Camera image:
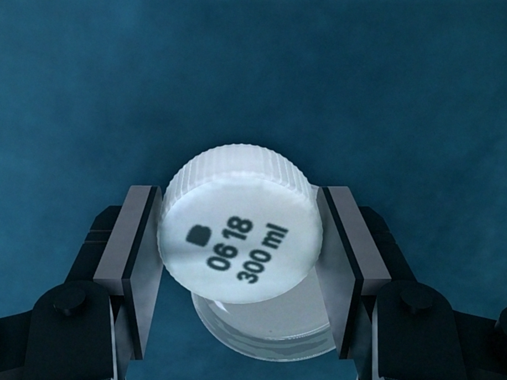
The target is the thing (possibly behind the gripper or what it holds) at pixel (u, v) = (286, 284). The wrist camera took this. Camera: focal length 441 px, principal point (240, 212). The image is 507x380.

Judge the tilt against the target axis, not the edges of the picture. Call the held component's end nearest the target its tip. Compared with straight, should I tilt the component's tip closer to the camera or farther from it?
Farther from the camera.
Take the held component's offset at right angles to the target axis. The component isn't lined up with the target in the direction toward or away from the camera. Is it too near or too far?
Too near
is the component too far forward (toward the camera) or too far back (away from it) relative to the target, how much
too far forward, 29.7 mm
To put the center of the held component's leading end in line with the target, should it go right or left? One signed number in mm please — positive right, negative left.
+10.4
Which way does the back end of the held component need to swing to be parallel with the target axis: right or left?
right
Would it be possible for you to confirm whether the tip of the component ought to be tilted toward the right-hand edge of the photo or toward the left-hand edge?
It ought to be tilted toward the left-hand edge.
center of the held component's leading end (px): (239, 208)
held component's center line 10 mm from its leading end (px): (239, 229)
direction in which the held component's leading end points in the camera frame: [-0.01, -0.56, 0.83]
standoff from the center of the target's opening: 6.2 mm
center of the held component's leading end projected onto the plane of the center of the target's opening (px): (238, 200)
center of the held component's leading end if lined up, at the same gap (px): (289, 294)
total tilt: 13°
